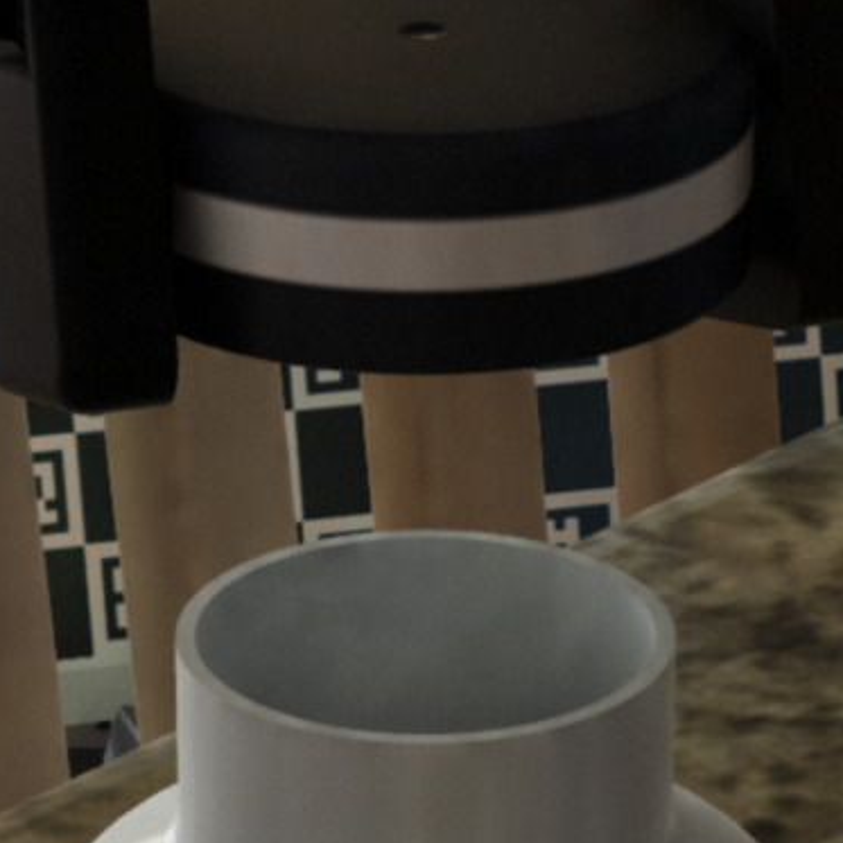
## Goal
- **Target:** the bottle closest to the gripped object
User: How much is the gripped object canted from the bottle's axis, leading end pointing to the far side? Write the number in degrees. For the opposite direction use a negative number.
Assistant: -1
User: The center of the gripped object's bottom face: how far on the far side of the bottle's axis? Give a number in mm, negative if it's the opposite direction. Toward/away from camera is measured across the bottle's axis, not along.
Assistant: -3.5
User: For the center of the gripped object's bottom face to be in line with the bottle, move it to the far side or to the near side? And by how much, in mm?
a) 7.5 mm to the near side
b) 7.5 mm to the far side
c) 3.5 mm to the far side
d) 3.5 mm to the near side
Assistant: c
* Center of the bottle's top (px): [425, 632]
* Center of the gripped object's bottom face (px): [423, 257]
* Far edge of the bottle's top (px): [425, 529]
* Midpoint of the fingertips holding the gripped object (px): [446, 360]
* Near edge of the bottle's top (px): [425, 743]
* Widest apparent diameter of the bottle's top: 494 px
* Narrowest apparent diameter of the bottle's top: 210 px
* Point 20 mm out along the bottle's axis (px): [425, 339]
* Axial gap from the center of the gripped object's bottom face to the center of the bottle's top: 26.8 mm
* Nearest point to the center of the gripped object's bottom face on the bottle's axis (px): [425, 236]
